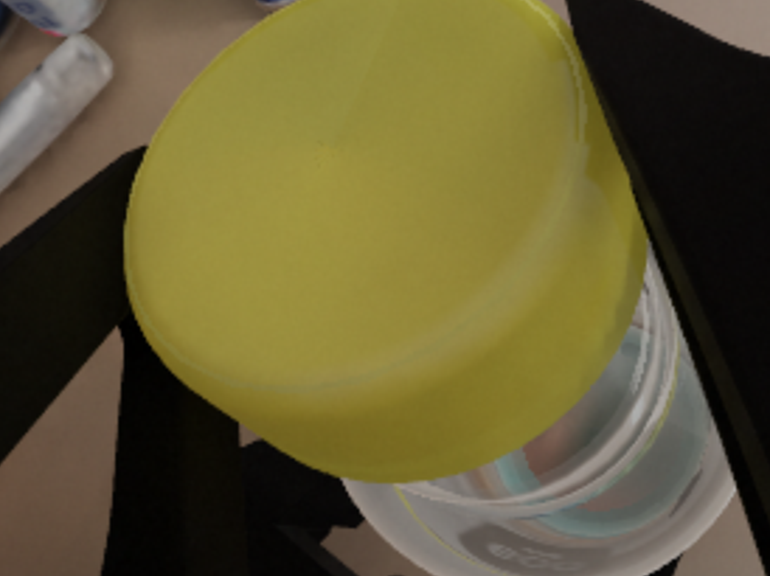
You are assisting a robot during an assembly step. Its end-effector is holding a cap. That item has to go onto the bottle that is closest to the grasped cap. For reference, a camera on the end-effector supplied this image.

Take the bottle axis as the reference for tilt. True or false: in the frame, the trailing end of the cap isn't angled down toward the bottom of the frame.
True

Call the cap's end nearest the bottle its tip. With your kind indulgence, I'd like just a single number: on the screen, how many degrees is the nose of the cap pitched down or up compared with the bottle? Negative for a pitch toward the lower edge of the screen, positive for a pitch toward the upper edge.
-17°

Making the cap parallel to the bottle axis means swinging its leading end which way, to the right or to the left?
Left

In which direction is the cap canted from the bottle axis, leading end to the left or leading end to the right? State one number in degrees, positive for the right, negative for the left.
8

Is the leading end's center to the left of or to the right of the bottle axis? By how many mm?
Left, 2.4 mm

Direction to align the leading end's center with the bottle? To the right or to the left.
Right

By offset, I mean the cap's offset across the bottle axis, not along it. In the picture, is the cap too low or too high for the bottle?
It's too high in the picture.

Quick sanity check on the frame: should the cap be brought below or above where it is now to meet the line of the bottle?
Below

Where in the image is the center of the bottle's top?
(474, 321)

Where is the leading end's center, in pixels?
(420, 264)

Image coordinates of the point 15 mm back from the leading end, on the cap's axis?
(350, 173)

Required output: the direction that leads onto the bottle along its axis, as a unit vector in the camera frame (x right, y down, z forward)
[0.28, 0.41, 0.87]

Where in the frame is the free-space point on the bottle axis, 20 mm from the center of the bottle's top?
(426, 282)

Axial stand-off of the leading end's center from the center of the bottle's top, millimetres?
Unclear from nearly end-on: roughly 10 to 21 mm. A look from the side would settle it.

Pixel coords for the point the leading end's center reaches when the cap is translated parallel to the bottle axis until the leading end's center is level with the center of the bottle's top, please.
(450, 290)

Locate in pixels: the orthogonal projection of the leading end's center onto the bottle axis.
(447, 300)
